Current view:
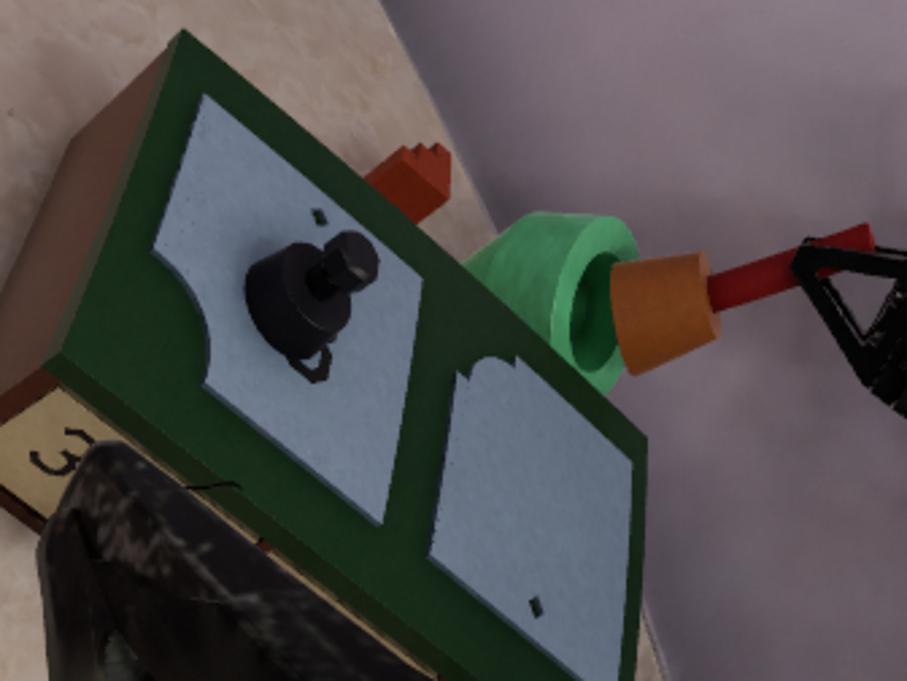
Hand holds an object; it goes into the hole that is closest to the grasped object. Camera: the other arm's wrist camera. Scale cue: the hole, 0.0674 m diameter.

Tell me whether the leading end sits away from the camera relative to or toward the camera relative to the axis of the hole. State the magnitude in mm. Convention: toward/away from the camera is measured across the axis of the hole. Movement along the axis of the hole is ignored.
Unclear from this view: probably between 9 mm toward and 6 mm away. I'd look again from closer, or from another side.
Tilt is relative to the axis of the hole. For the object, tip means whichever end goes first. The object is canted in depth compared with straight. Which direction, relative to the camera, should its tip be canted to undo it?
Away from the camera
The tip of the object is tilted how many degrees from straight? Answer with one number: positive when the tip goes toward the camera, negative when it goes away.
+15°
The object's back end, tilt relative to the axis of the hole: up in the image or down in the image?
up
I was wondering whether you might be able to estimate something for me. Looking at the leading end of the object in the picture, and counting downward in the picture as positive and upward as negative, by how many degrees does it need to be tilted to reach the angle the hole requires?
-20°
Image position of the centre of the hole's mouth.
[599, 312]
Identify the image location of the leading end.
[625, 320]
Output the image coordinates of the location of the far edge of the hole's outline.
[625, 315]
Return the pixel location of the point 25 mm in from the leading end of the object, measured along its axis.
[666, 308]
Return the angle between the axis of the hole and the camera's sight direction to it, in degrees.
60 degrees
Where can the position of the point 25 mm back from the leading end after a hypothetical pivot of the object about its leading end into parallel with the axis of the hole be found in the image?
[662, 324]
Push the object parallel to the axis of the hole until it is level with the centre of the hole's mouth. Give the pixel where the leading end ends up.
[593, 316]
